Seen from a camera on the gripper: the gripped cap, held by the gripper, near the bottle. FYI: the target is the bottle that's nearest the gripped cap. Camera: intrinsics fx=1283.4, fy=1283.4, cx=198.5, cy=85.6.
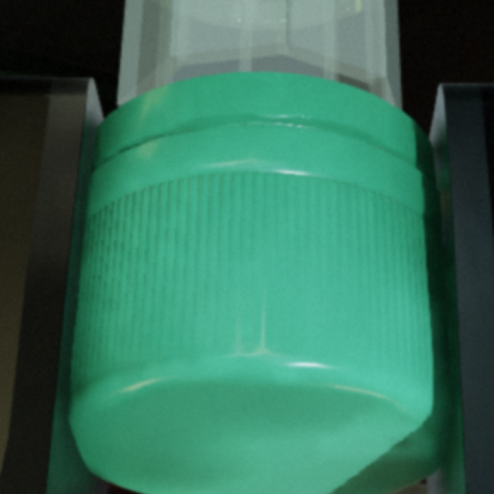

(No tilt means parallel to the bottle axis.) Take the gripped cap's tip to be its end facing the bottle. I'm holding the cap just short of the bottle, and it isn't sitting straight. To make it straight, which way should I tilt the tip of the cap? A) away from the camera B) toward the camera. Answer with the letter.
B

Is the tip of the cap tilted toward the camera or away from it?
away

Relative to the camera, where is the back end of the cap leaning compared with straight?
Toward the camera

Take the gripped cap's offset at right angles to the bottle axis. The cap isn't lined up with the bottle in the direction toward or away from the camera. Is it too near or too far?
Too far

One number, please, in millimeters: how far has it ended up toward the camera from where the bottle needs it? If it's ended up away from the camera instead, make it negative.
-0.7 mm

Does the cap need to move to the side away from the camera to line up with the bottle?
No
